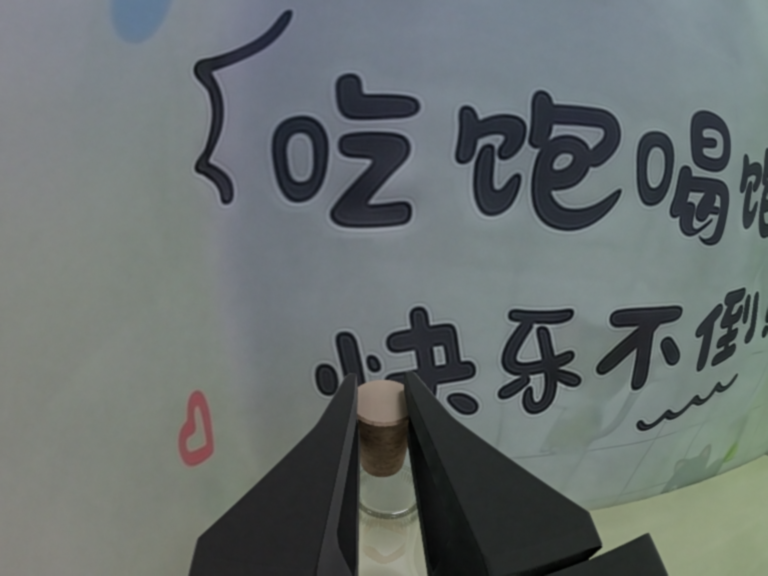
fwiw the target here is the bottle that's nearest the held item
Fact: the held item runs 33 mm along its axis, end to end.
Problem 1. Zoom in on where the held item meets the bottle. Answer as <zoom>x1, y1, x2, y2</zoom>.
<zoom>320, 390, 480, 550</zoom>
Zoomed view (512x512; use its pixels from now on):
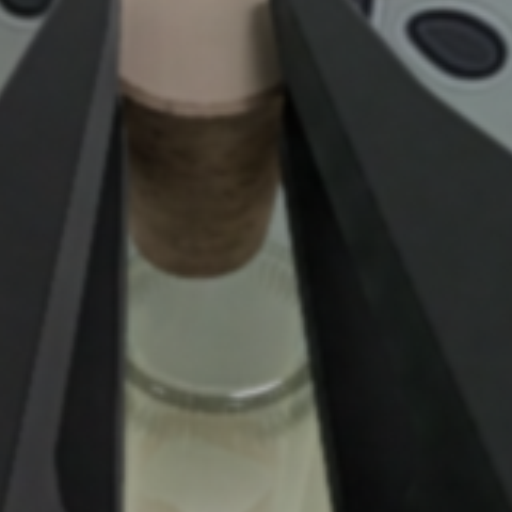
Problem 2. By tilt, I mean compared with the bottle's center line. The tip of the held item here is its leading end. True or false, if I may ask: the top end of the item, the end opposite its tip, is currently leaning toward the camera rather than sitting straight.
True
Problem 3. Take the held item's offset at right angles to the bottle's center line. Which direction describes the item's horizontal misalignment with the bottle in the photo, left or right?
Left
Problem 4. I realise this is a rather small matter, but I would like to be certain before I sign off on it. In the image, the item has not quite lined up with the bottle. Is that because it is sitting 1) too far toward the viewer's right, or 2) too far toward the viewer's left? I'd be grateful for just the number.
2
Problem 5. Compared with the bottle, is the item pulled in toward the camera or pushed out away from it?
Pushed out
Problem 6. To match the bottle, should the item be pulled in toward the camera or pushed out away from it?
Pulled in
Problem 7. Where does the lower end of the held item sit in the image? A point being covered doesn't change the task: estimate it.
(198, 229)
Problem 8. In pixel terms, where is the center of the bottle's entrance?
(218, 309)
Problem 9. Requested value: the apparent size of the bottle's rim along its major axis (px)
191 px
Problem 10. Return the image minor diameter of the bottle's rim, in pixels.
145 px
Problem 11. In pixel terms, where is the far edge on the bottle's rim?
(220, 239)
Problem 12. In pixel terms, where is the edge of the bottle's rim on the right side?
(314, 310)
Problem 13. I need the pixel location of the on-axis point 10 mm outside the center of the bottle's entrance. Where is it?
(220, 259)
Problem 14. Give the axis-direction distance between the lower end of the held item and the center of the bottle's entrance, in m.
0.002 m
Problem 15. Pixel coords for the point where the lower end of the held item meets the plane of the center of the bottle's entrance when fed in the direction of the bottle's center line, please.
(197, 239)
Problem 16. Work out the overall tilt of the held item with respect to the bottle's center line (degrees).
2°
